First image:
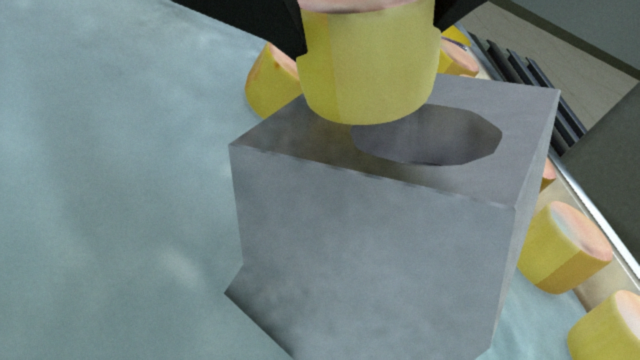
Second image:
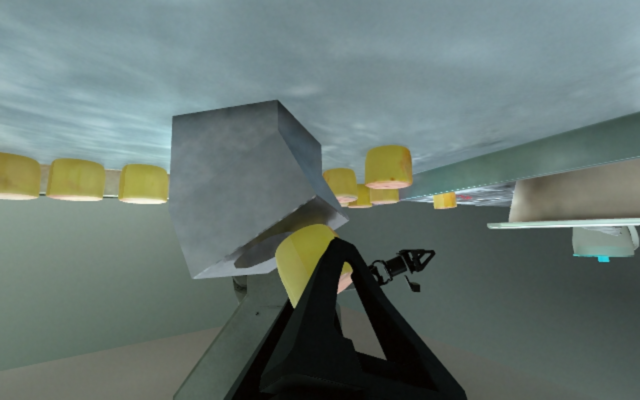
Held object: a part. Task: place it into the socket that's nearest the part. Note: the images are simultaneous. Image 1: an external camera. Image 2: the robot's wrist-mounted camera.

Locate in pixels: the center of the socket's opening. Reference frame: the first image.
(424, 131)
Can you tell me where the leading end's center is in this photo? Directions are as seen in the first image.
(368, 98)
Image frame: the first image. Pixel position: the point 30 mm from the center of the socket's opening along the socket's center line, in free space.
(433, 18)
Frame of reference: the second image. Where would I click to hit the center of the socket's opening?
(267, 250)
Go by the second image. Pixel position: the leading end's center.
(302, 240)
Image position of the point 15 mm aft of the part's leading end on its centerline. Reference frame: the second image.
(313, 263)
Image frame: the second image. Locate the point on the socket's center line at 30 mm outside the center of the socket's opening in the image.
(290, 300)
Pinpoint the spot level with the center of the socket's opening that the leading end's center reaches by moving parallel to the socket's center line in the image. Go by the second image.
(298, 233)
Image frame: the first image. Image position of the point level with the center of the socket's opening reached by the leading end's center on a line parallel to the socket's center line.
(368, 111)
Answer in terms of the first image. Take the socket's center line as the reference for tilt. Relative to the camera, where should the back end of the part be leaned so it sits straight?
Away from the camera
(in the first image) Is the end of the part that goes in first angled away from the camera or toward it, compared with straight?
away
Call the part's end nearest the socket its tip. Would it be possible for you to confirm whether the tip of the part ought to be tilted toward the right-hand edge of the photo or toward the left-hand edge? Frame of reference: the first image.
It ought to be tilted toward the left-hand edge.
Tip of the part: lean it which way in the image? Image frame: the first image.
Left
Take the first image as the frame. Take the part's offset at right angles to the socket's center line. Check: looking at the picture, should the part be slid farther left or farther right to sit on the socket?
Farther right
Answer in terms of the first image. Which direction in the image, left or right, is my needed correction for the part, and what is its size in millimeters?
Right, 16 mm
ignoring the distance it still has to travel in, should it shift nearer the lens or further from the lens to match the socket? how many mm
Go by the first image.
nearer the lens, 12 mm
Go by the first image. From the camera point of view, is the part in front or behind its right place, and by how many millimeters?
Behind, 12 mm
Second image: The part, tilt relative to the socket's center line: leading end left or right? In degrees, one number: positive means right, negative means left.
1.8
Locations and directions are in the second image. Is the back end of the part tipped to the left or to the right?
left
